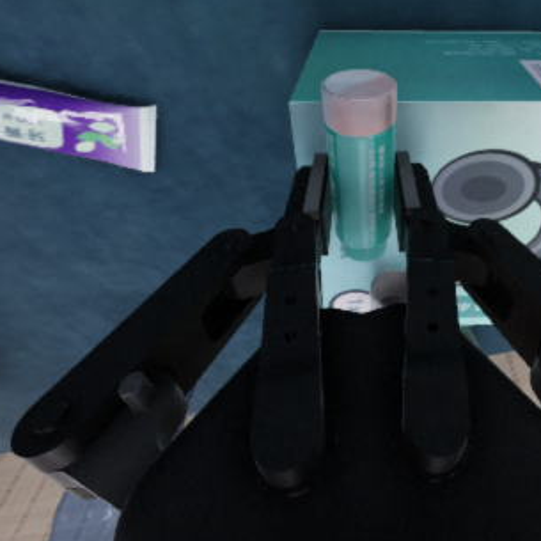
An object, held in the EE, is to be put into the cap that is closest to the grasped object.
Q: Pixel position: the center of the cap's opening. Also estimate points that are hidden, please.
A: (394, 288)
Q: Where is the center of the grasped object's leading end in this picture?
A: (364, 243)
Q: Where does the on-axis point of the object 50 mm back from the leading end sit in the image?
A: (361, 154)
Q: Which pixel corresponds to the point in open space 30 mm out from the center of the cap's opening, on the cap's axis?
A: (396, 248)
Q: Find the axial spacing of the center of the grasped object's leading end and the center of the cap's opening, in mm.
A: 36.4 mm
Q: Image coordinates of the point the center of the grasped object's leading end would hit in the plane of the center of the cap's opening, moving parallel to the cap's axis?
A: (365, 293)
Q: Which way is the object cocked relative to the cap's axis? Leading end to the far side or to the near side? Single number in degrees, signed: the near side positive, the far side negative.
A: -1
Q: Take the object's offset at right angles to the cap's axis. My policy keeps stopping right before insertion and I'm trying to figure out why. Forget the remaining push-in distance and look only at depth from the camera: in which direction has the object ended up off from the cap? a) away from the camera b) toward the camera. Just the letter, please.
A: b
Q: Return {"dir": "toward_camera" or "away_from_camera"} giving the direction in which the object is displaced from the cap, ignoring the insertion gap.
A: {"dir": "toward_camera"}
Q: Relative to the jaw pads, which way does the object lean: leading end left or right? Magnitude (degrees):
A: 0°
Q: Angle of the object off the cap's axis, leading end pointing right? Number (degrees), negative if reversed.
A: 0
